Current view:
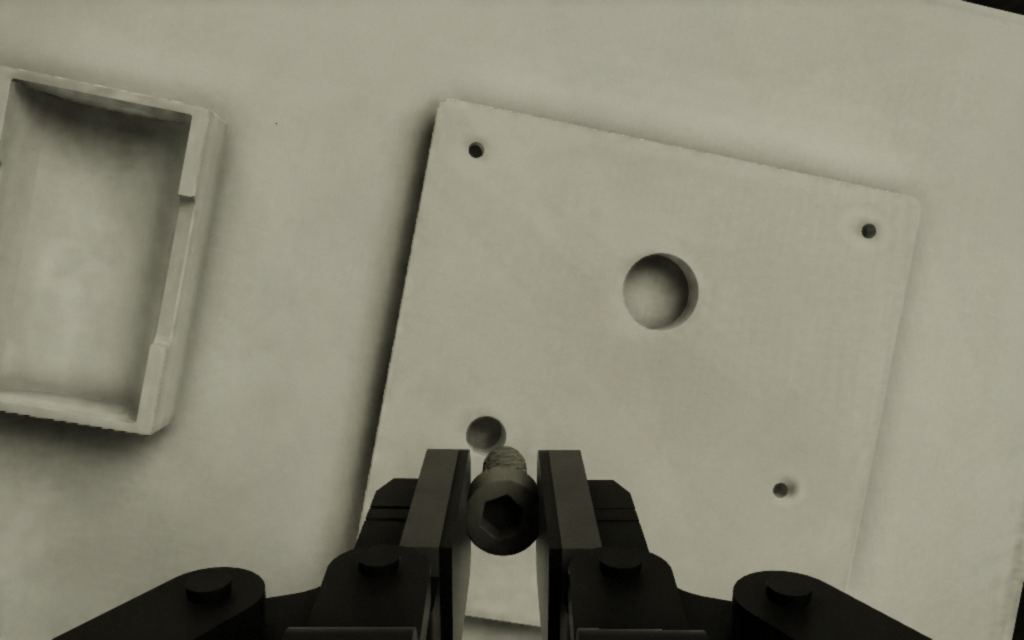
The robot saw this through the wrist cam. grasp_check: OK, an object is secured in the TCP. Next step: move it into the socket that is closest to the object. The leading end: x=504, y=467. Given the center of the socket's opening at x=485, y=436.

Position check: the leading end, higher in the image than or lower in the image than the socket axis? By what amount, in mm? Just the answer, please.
lower, 0.3 mm
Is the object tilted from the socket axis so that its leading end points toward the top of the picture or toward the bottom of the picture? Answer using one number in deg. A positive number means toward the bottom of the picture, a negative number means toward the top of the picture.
-6
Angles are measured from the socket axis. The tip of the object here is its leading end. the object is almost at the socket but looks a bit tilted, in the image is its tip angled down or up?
its tip is angled up.
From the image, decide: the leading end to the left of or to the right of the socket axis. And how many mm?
right, 0.7 mm
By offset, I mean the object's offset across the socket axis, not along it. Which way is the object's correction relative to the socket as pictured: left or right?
Left
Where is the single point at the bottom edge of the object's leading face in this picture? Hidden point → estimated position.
x=504, y=488
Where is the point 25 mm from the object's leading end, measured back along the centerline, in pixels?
x=503, y=512
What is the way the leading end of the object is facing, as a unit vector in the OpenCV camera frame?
[0.00, -0.13, 0.99]
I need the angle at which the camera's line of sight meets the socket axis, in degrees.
10°
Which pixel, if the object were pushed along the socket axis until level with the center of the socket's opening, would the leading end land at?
x=488, y=438
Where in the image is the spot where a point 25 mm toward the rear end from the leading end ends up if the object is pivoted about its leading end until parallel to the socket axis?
x=521, y=497
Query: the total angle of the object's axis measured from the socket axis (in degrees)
8°
